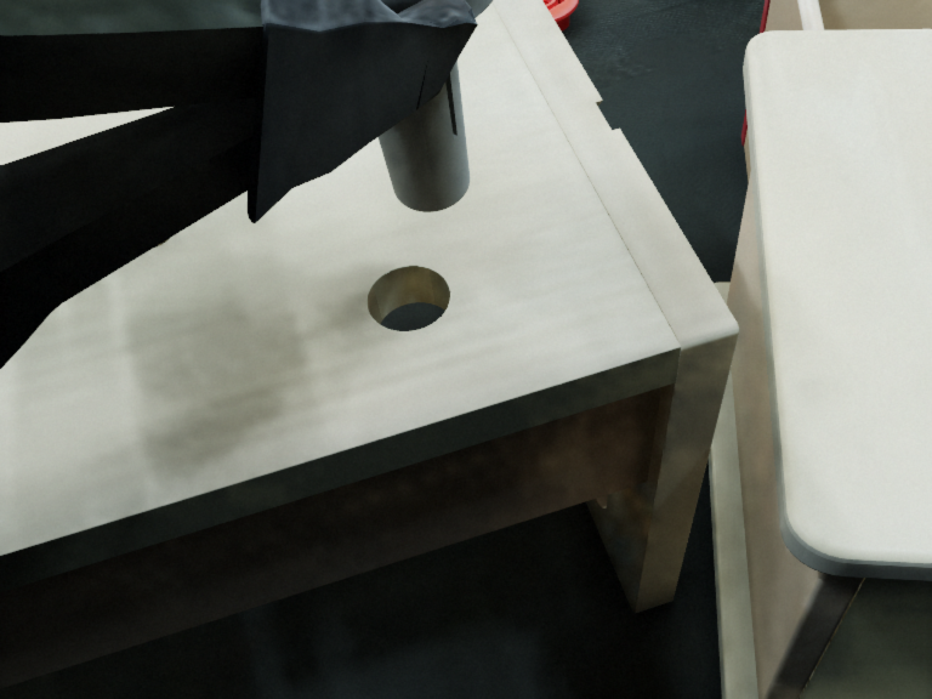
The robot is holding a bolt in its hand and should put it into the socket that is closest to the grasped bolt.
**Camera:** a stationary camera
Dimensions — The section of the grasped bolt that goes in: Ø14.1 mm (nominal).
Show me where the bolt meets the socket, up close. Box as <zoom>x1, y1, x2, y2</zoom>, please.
<zoom>120, 0, 610, 490</zoom>
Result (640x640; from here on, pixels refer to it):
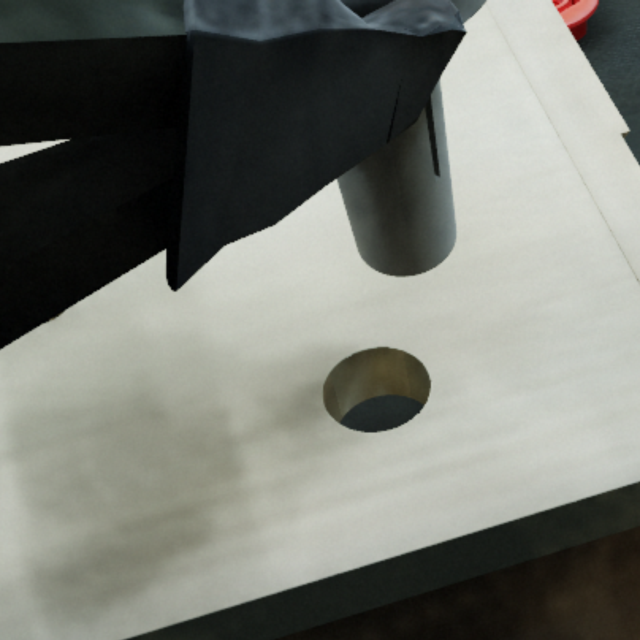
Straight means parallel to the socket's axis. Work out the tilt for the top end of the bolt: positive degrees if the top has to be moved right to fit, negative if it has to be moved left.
+2°
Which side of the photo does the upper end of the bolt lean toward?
The left.
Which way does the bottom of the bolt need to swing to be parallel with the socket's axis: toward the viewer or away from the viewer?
toward
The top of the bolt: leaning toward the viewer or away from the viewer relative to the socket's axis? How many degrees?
5° toward
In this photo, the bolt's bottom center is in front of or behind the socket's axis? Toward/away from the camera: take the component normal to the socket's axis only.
behind
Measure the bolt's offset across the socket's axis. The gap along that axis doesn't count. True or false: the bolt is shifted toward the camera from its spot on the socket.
False
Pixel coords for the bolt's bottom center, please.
[406, 238]
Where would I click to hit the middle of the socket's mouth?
[376, 388]
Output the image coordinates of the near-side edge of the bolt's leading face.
[414, 277]
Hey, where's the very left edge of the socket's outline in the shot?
[322, 398]
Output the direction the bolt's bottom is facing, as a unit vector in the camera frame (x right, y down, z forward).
[0.10, 0.51, 0.85]
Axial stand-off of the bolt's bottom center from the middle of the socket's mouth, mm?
26.9 mm
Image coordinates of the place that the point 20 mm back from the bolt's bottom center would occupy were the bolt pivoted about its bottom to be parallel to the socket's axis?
[388, 121]
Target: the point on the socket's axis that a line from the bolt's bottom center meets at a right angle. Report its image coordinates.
[349, 262]
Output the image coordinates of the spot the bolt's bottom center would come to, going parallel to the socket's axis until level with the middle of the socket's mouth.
[427, 366]
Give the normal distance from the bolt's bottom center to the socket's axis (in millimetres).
8.6
